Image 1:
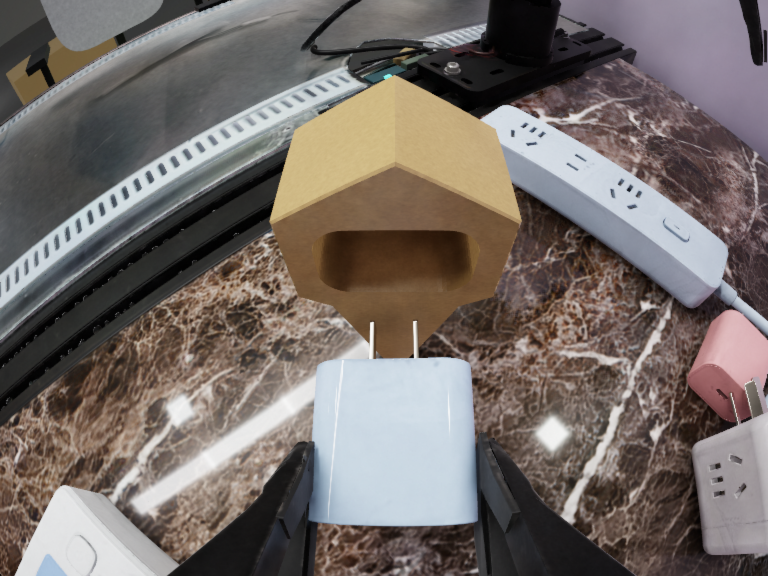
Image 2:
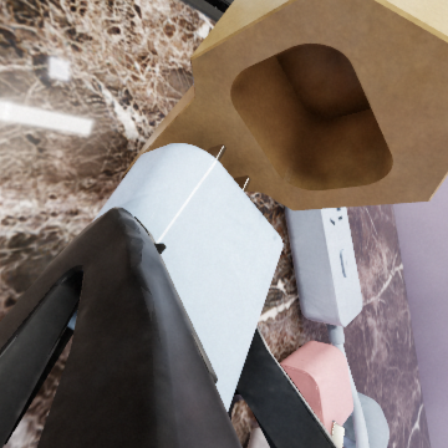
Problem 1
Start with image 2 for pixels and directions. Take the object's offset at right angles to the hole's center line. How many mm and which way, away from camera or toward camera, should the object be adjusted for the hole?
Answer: 14 mm toward the camera.
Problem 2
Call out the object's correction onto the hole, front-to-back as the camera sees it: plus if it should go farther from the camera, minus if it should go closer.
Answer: -14 mm
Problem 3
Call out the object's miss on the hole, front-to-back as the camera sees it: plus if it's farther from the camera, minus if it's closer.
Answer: +14 mm
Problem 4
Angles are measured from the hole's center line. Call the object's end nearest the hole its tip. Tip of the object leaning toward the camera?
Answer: Yes
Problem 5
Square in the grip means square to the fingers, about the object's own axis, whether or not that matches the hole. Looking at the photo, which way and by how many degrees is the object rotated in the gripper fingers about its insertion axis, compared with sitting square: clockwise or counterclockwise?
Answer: counterclockwise, 4°
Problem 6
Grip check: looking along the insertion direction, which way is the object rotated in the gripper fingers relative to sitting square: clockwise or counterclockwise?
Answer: Counterclockwise
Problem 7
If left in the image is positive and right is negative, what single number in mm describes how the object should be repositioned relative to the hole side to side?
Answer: -15 mm
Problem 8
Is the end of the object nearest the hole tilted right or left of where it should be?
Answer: right
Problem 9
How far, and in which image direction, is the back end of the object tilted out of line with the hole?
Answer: 2° to the left
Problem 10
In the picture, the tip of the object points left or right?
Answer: right
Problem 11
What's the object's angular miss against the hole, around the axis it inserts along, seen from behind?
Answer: 3 degrees counterclockwise
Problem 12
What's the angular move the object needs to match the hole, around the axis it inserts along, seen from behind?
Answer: 3 degrees clockwise
